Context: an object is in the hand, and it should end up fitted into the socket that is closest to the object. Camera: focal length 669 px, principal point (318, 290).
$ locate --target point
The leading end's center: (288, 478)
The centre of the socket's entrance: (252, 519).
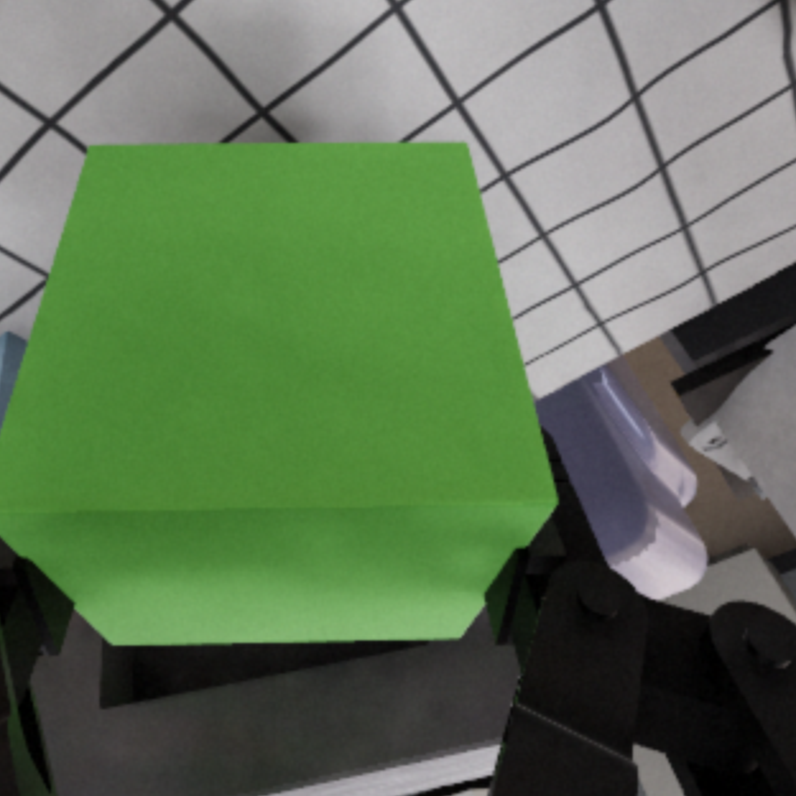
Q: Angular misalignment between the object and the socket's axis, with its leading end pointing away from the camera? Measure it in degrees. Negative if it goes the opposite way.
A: 4.2

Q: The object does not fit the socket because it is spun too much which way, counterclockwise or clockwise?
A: clockwise

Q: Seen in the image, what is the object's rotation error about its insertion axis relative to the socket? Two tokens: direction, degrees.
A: clockwise 8.8

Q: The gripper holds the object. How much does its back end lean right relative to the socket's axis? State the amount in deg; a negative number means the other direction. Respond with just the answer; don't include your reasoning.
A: 0.3

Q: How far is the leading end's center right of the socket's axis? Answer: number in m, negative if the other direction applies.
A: 0.010

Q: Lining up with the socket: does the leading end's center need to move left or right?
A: Left

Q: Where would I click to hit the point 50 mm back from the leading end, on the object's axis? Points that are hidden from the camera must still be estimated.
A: (280, 359)

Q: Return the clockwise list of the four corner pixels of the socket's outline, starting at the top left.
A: (111, 422), (361, 384), (430, 644), (99, 710)

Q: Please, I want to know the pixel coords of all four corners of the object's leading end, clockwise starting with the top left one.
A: (157, 356), (421, 352), (461, 639), (111, 646)

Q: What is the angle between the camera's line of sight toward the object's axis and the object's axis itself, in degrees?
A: 23.7°

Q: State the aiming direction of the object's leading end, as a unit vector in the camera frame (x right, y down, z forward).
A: [-0.01, 0.63, 0.77]

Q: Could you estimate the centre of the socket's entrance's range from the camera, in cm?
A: 18.3 cm

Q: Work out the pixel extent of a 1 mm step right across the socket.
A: 3.9

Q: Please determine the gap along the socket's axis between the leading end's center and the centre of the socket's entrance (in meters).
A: 0.022 m

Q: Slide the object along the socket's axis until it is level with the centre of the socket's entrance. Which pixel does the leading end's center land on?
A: (292, 519)

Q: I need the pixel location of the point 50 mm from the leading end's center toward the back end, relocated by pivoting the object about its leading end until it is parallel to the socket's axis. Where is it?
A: (275, 343)

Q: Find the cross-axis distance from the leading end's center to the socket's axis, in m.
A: 0.010 m
